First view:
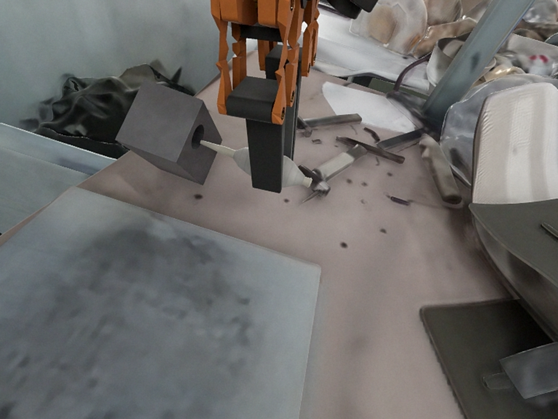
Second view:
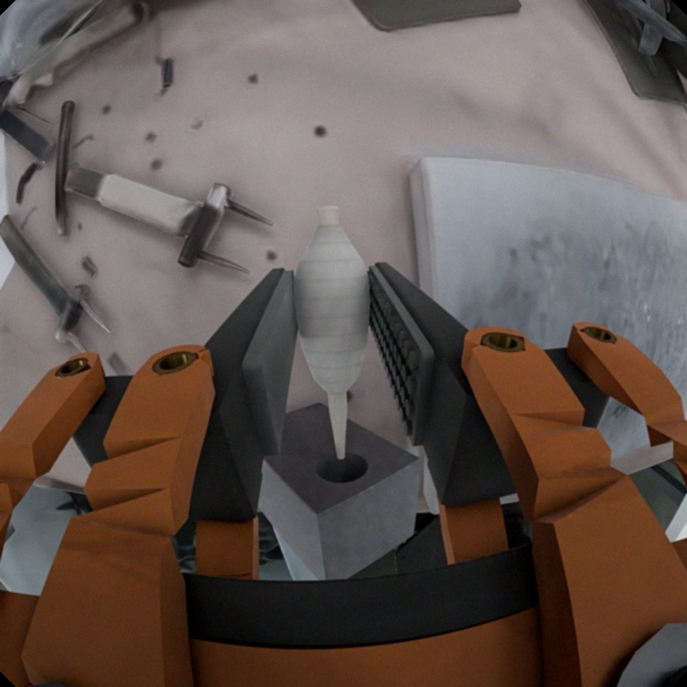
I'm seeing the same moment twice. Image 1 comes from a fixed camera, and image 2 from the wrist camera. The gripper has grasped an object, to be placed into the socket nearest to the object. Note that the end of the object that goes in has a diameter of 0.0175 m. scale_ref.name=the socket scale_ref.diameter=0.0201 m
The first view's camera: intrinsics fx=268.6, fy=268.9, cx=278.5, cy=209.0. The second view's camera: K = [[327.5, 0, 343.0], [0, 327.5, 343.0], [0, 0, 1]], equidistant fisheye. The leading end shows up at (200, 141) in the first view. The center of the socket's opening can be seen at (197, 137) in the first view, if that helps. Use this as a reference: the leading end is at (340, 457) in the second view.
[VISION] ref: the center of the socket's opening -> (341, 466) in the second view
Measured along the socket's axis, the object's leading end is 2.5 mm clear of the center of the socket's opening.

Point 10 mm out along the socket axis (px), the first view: (210, 142)
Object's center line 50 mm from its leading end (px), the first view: (261, 164)
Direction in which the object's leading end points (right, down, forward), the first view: [-0.93, -0.35, 0.02]
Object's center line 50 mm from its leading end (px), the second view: (334, 329)
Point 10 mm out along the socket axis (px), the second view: (340, 445)
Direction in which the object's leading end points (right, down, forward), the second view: [0.04, 0.97, 0.25]
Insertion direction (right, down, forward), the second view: [0.04, 0.97, 0.26]
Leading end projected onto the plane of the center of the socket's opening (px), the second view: (341, 462)
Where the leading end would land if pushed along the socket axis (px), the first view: (198, 140)
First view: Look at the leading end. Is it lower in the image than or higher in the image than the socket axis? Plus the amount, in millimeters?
Lower, 2.2 mm
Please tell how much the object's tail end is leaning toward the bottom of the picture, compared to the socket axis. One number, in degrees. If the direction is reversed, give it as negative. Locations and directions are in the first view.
0
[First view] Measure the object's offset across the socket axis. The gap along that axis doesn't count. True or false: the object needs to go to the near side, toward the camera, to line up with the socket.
True
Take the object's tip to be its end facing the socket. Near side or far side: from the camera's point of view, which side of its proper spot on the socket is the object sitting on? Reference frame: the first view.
Far side
